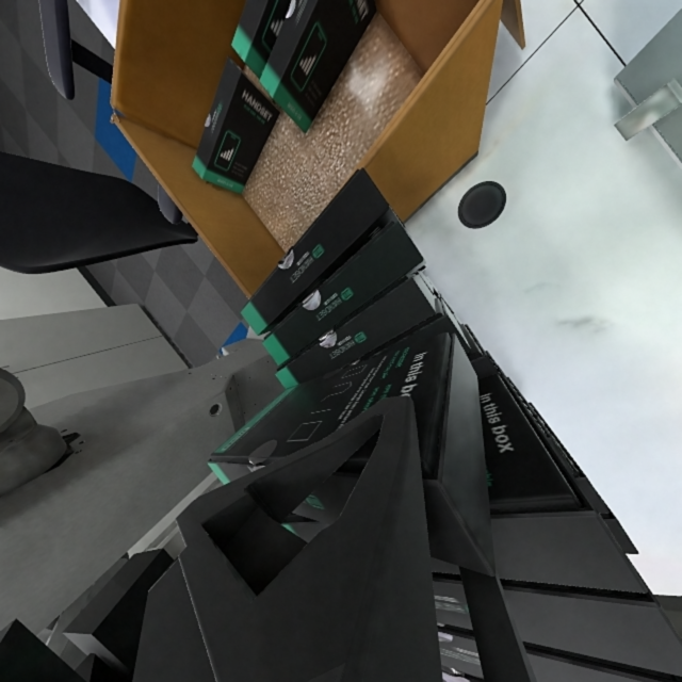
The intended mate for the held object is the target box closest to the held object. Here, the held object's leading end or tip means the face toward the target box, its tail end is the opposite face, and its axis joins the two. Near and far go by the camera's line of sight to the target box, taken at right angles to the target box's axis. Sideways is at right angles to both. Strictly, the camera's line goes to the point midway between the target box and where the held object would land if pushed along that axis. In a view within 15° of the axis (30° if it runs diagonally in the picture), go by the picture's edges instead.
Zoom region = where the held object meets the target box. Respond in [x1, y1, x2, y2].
[180, 170, 540, 530]
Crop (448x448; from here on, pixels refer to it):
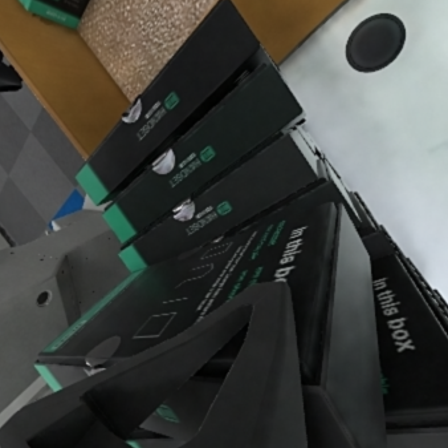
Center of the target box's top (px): [228, 261]
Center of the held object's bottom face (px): [217, 265]
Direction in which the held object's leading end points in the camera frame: [0.47, -0.41, 0.78]
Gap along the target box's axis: 16.1 mm
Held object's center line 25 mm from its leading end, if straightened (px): [206, 282]
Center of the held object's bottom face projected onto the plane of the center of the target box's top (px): [223, 255]
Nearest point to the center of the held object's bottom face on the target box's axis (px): [222, 270]

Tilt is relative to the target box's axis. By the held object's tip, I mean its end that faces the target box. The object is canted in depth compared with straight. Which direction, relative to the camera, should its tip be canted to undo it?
Away from the camera

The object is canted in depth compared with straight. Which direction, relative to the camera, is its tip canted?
Toward the camera

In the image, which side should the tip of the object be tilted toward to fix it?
Left

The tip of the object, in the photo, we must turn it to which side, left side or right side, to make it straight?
left

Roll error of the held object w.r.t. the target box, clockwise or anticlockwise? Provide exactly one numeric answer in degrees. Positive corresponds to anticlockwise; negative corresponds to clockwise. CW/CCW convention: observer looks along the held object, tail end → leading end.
-6.2

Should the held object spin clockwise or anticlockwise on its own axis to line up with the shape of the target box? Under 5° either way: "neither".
Anticlockwise
